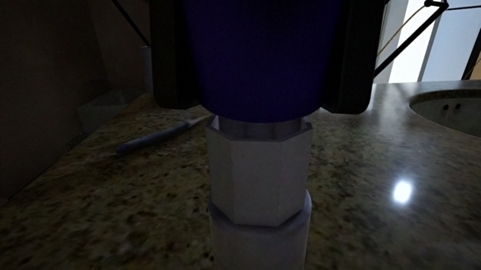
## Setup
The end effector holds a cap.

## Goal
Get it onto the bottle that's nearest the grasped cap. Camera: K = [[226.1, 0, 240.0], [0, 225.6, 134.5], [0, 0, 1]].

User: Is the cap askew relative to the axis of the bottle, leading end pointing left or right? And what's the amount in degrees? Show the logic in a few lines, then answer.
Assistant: Leading end at [259, 93]
20 mm back along its center line: [262, 16]
If it were straight, that would be at [260, 16]
The difference has a component of 1.9 px right
At about 4.1 px/mm, that's 1.9 / 4.1 = 0.5 mm
Its tail end leans asin(0.5 / 20) = 1° that way, so its leading end points left
=> left, 1°
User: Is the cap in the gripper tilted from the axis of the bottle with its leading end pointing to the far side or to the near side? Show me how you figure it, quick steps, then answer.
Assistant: If it were straight, the cap would be seen about 76° from end-on
It's seen about 65° from end-on
Its tail end leans 76 - 65 = 11° to the near side, so its leading end points to the far side
=> far side
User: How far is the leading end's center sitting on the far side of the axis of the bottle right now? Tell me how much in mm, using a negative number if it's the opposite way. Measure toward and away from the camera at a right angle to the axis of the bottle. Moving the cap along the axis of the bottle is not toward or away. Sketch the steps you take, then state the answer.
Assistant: Leading end at [259, 93], bottle at [259, 119]
Gap along the axis ≈ 7.1 mm
Pushed straight on, it lands at [259, 117]
Its miss has a component of 2.1 px to the far side
Scale that way ≈ 1.17 px/mm
Offset = 2.1 / 1.17 = 1.8 mm
=> 1.8
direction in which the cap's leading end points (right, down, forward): [0.01, 0.82, 0.57]
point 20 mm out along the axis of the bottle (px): [259, 46]
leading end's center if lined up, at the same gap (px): [259, 95]
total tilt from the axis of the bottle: 10°
